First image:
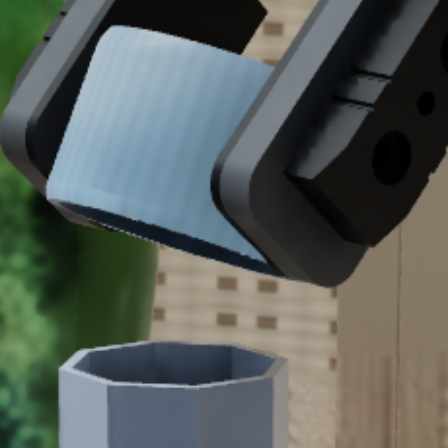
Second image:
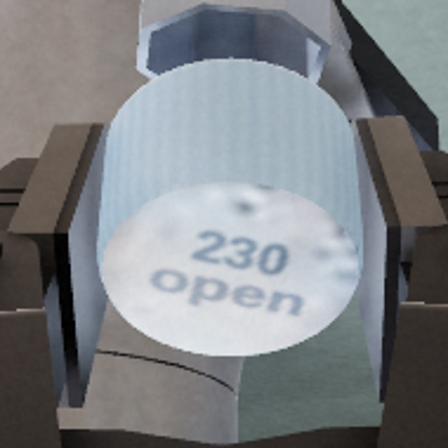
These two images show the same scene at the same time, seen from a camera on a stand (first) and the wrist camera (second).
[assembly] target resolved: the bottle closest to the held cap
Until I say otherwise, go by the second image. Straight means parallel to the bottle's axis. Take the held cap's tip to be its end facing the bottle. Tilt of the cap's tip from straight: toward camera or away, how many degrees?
Away, 22.3°
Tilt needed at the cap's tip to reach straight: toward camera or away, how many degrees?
Toward, 22.3°
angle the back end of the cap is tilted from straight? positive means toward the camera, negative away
+22.3°
